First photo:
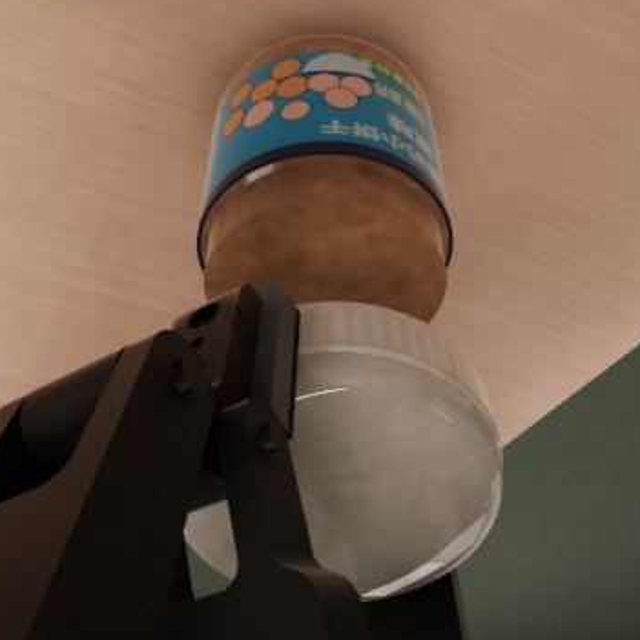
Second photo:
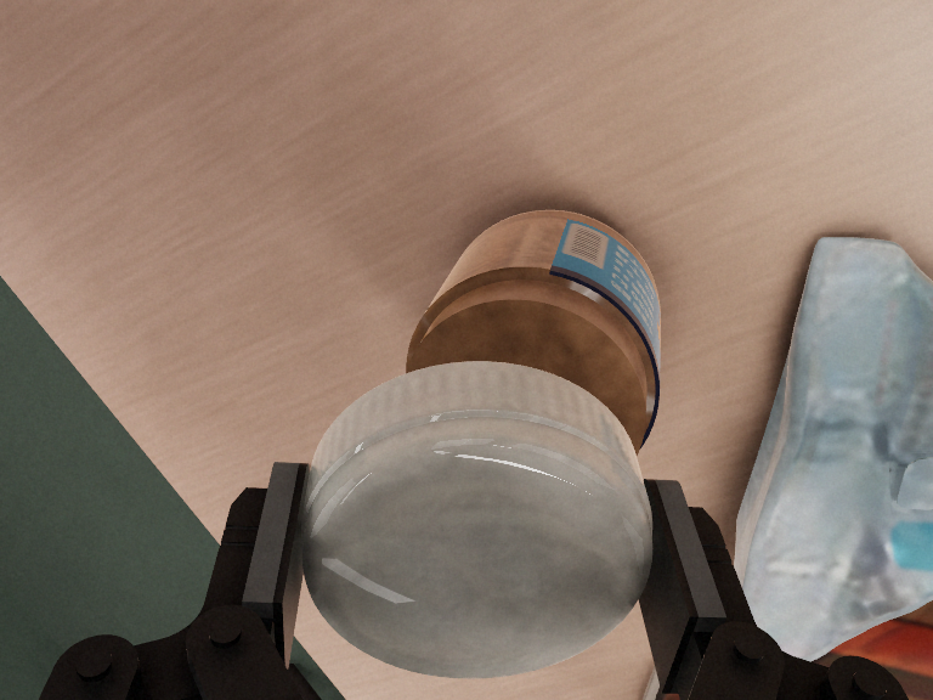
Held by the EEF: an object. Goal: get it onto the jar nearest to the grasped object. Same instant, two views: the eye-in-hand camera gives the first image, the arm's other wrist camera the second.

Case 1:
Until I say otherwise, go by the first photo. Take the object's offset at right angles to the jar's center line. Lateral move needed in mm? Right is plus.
-1.2 mm
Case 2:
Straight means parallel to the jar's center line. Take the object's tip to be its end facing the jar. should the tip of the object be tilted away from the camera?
no
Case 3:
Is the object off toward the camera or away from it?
away
